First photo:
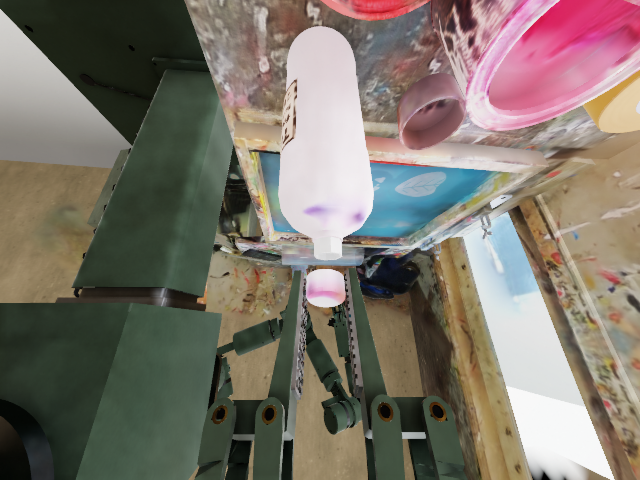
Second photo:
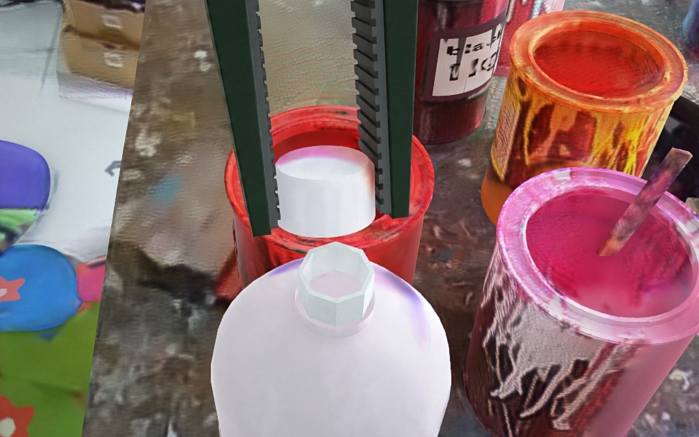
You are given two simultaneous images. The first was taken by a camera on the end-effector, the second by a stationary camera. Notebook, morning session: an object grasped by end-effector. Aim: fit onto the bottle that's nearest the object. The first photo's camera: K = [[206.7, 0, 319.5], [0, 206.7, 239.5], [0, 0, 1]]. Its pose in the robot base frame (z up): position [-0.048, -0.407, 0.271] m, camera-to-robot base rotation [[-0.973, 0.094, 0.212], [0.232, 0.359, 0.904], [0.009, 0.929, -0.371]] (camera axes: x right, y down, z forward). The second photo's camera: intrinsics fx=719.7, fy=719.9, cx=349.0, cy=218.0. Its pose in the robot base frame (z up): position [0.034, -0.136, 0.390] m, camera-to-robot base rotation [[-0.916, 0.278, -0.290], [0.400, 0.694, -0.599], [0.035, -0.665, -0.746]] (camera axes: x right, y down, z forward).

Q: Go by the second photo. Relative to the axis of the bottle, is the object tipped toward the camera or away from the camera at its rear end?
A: Away
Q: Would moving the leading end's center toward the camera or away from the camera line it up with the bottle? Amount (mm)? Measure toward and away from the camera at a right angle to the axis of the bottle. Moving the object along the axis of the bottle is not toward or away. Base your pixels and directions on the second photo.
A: Toward, 5 mm
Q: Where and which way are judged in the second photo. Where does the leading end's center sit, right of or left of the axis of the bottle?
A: Left
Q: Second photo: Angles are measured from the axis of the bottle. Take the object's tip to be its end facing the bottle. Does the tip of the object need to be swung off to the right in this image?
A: No.
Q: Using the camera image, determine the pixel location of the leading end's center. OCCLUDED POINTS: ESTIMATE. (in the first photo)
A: (325, 279)
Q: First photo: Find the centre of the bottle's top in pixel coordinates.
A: (328, 256)
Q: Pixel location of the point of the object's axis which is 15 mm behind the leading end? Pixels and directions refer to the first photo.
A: (325, 298)
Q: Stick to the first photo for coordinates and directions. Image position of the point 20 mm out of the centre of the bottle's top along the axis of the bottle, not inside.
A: (328, 281)
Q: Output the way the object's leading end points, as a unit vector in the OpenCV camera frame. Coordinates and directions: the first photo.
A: [0.00, -0.73, 0.69]
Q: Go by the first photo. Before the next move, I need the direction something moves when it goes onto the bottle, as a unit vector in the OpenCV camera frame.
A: [-0.01, -0.93, 0.37]
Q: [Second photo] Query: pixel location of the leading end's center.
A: (325, 214)
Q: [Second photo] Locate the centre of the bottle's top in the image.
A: (336, 271)
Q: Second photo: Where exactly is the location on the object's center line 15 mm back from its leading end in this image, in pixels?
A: (322, 164)
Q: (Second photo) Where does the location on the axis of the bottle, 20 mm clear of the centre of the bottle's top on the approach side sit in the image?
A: (337, 226)
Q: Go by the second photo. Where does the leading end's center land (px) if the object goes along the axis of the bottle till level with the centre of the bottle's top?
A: (324, 258)
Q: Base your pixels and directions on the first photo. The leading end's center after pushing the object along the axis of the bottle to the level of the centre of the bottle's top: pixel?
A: (324, 254)
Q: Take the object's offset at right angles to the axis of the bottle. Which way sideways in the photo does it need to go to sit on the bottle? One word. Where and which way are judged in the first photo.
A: right
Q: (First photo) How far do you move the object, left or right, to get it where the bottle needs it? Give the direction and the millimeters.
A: 2 mm right
